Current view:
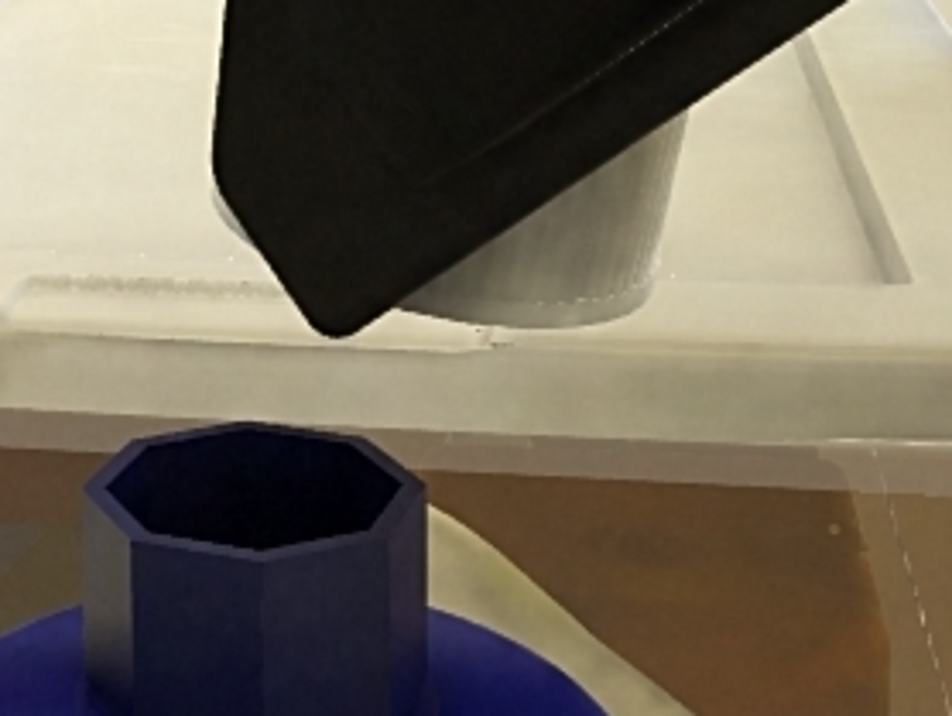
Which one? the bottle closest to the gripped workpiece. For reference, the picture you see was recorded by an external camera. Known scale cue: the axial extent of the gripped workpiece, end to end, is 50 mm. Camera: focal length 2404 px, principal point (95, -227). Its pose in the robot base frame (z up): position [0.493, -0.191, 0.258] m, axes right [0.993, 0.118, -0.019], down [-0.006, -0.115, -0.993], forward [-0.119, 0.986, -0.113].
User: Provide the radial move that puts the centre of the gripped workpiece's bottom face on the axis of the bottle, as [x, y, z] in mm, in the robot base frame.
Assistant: [-11.3, 2.1, 0.0]
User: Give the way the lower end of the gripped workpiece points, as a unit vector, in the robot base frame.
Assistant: [-0.19, 0.05, -0.98]
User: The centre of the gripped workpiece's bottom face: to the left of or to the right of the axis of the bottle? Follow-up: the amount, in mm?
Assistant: Right, 11.3 mm
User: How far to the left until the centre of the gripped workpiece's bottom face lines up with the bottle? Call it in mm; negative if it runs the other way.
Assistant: 11.3
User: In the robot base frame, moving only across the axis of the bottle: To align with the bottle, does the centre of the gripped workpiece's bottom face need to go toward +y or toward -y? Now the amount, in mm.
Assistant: +y, 2.1 mm
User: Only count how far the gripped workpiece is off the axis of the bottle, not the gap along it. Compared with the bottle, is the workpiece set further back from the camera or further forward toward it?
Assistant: Further forward
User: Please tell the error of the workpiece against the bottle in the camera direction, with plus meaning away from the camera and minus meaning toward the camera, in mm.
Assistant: -2.4 mm
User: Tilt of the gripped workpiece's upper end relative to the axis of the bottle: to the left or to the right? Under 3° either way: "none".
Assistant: Right
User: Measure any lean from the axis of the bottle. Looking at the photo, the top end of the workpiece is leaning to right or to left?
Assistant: right
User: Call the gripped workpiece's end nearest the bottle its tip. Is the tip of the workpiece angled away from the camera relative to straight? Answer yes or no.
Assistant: yes
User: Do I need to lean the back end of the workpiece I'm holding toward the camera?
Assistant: No.
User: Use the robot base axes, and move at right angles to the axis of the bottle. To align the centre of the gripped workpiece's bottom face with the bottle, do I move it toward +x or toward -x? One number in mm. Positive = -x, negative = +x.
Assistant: 11.3
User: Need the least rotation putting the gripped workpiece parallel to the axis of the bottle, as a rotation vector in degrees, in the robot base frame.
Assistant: [-3, -11, 0]
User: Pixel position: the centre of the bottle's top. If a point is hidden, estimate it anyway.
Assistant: (253, 486)
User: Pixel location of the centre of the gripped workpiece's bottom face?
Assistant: (429, 232)
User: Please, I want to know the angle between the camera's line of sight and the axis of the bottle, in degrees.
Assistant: 67°
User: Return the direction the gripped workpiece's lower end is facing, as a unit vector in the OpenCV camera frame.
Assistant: [-0.16, 0.97, 0.18]
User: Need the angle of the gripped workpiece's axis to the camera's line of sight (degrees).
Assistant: 70°
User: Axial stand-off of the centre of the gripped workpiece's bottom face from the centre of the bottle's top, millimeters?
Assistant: 17.7 mm
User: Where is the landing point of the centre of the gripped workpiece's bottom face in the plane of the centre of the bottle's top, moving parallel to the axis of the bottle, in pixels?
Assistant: (431, 505)
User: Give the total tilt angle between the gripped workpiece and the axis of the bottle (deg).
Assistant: 11°
